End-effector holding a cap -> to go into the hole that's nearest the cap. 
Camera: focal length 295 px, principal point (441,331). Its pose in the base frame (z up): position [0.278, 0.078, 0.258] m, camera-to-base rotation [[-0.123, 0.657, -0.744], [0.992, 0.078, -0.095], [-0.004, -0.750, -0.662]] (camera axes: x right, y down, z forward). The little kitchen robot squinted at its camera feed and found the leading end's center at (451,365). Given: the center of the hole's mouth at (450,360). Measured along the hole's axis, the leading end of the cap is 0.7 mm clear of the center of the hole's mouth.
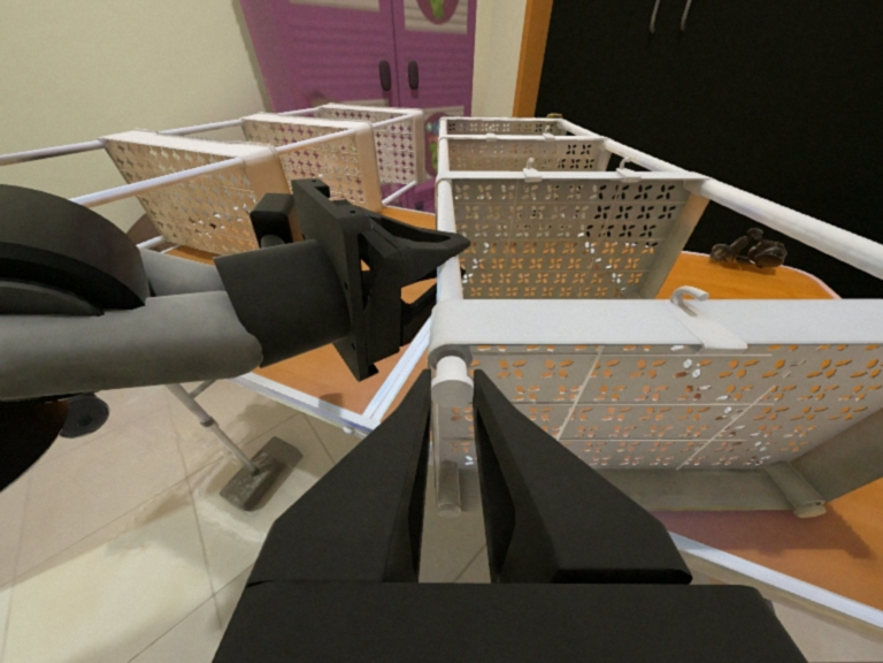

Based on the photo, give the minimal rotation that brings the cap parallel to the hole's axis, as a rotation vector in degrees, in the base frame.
[0, 1, 0]
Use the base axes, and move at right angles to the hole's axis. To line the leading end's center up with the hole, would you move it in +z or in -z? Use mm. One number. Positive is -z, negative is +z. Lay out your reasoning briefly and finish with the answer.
Move right ≈ -0.1 mm, along [-0.12, 0.99, 0.04]
Move away from the camera ≈ -2.2 mm, along [-0.01, 0.04, -1.00]
z: -0.1 × 0.04 + -2.2 × -1.0 = 2.2 mm
Answer: -2.2
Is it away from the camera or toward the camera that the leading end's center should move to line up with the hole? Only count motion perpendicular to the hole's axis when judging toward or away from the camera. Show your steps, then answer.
Leading end at (451,365), hole at (450,360)
Gap along the axis ≈ 0.7 mm
Pushed straight in, it lands at (451,364)
Its miss has a component of 3.3 px away from the camera
Scale that way ≈ 1.54 px/mm
Offset = 3.3 / 1.54 = 2.1 mm
Answer: Toward
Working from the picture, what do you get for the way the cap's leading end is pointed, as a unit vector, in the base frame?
[-0.99, -0.12, -0.01]
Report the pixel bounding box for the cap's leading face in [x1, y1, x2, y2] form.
[436, 354, 466, 375]
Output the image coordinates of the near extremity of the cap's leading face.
(450,355)
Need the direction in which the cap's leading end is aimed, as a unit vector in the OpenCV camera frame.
[0.00, -0.65, 0.76]
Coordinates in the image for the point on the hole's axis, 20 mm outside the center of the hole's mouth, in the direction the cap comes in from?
(452,398)
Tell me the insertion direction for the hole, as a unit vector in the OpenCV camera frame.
[0.00, -0.66, 0.75]
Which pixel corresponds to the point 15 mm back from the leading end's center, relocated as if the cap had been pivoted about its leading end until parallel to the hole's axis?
(452,393)
